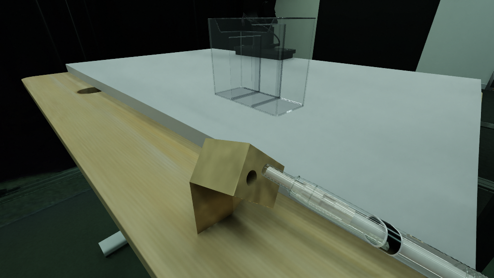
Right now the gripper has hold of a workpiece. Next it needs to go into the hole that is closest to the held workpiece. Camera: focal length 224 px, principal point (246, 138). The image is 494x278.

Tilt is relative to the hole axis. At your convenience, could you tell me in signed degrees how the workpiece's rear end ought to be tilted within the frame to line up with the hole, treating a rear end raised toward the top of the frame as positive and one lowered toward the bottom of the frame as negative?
+16.9°
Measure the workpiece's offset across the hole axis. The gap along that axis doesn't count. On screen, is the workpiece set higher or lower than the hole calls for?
higher
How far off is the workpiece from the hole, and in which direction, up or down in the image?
6 mm up
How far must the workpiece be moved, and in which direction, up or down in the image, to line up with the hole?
6 mm down
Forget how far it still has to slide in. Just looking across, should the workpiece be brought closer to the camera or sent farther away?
closer
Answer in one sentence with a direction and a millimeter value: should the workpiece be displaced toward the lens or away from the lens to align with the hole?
It should be displaced 5 mm toward the lens.
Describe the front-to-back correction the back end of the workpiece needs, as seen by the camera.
Leaning toward the camera
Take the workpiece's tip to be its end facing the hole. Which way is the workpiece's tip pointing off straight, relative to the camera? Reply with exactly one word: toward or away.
toward
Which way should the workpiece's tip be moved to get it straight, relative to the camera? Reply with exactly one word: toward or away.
away
